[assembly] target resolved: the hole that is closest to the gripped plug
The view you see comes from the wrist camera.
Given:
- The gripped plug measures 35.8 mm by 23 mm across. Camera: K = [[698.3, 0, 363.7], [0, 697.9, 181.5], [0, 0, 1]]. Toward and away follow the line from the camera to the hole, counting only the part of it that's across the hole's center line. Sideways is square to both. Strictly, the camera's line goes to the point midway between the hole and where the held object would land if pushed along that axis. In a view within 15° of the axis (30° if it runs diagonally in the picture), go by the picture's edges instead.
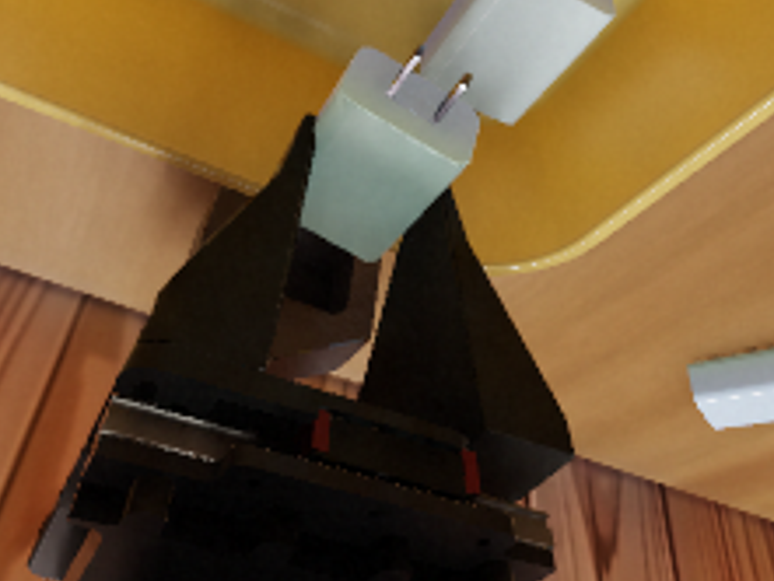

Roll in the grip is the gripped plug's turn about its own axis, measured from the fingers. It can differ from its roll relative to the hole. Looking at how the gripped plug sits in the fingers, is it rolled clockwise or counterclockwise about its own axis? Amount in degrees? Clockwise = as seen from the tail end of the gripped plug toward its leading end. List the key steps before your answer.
Across its leading end, its midline runs from (279, 178) to (386, 238)
Square in the fingers, that would run from (276, 186) to (388, 229)
So it's rolled about 11° clockwise
=> clockwise, 11°
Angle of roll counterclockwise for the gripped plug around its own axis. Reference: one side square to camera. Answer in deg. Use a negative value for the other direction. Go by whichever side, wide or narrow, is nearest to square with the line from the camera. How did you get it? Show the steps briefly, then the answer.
Across its leading end, its midline runs from (279, 178) to (386, 238)
Square to the camera, that would run from (284, 171) to (383, 246)
So it's rolled about 11° counterclockwise
=> 11
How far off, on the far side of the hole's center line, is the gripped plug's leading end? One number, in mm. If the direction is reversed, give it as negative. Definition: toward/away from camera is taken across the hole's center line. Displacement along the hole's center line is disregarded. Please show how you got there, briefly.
Leading end at (333, 208), hole at (294, 260)
Gap along the axis ≈ 37.2 mm
Pushed straight in, it lands at (287, 270)
Its miss has a component of 12.1 px closer to the camera
Scale that way ≈ 2.47 px/mm
Offset = 12.1 / 2.47 = 4.9 mm
=> -4.9
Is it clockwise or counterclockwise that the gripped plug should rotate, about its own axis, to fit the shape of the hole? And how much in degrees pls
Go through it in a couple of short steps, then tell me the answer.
Across its leading end, its midline runs from (279, 178) to (386, 238)
Matched to the hole, that would run from (276, 186) to (388, 230)
So it's rolled about 10° clockwise
=> counterclockwise, 10°
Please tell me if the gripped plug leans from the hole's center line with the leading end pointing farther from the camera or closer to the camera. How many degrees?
0°
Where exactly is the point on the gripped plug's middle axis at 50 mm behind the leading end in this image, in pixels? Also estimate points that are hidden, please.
(419, 97)
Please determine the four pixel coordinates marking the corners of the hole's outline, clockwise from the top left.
(246, 204), (356, 247), (345, 318), (224, 275)
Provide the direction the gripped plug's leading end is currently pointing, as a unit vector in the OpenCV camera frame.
[-0.44, 0.56, 0.70]
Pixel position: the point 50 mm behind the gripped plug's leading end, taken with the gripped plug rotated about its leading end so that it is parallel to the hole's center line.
(419, 96)
